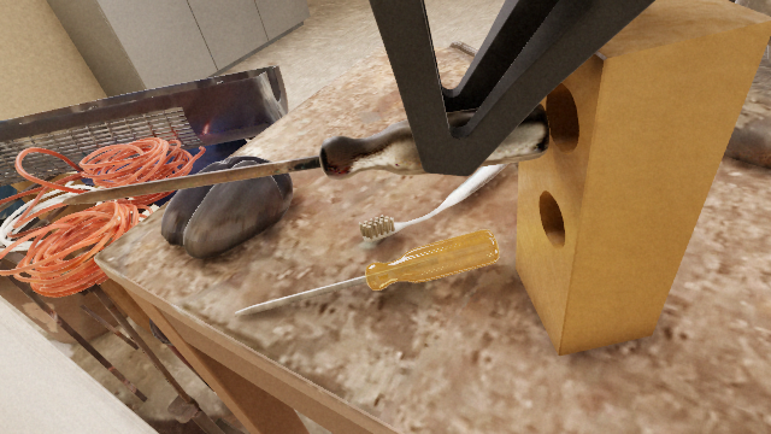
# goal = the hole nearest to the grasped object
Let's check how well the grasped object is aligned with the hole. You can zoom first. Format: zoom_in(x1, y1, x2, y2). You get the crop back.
zoom_in(380, 0, 750, 370)
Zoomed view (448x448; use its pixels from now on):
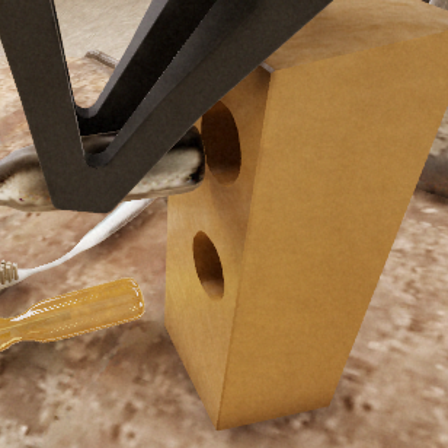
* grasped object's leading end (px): (202,155)
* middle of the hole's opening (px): (219,144)
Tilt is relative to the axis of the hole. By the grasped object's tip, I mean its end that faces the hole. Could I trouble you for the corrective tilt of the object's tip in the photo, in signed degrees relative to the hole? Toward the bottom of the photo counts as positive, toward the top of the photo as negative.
-4.5°
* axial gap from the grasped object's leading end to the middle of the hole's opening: 2.3 mm
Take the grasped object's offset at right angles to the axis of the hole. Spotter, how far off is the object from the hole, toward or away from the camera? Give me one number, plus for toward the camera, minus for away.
-5.8 mm
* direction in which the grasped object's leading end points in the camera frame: [0.99, -0.13, -0.11]
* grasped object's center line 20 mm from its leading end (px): (121,167)
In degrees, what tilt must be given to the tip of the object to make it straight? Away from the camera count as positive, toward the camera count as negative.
+6.4°
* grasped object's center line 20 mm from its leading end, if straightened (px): (123,173)
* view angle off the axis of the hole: 67.2°
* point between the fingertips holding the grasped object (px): (77,186)
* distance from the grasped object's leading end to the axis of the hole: 6.0 mm
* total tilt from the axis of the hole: 7.8°
